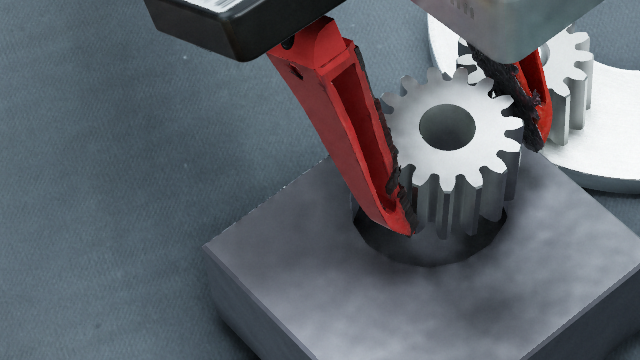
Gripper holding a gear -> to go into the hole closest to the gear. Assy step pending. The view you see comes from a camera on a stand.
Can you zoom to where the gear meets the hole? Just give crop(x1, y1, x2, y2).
crop(310, 20, 610, 320)
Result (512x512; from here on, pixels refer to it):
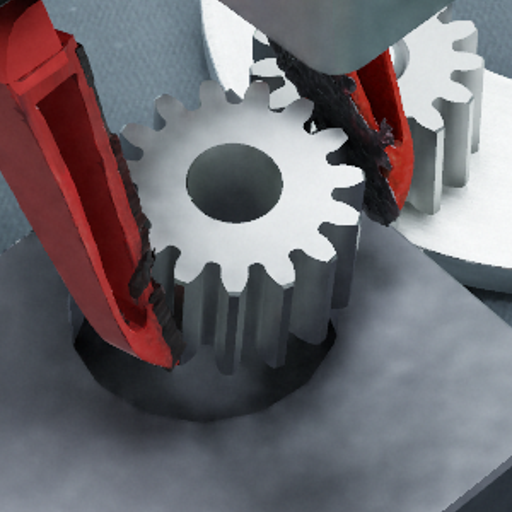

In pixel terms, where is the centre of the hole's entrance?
(203, 306)

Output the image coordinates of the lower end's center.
(227, 267)

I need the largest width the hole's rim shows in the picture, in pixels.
272 px

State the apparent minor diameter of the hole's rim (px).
223 px

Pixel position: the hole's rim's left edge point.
(66, 312)

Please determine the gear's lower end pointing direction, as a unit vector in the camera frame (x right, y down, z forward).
[0.01, 0.54, 0.84]

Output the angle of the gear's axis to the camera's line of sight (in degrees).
33 deg

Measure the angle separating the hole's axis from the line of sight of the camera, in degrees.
35 deg

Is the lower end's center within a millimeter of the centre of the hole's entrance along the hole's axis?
No

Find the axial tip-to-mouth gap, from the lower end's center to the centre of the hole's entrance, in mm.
8 mm

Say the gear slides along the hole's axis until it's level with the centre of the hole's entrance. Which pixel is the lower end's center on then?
(228, 295)

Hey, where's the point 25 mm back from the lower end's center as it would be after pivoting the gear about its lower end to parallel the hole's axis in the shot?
(224, 178)

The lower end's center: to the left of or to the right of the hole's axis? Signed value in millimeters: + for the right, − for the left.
4

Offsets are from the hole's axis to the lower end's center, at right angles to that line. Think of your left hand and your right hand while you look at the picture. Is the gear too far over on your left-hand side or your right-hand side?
It's too far over on the right-hand side.

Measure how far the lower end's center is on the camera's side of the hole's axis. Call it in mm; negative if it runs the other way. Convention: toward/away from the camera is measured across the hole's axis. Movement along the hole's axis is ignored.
-2

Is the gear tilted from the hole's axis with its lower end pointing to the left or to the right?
Left

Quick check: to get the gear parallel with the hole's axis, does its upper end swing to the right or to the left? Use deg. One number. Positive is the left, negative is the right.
4

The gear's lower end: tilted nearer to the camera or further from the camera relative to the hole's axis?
Further

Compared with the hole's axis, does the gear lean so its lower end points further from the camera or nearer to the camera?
Further
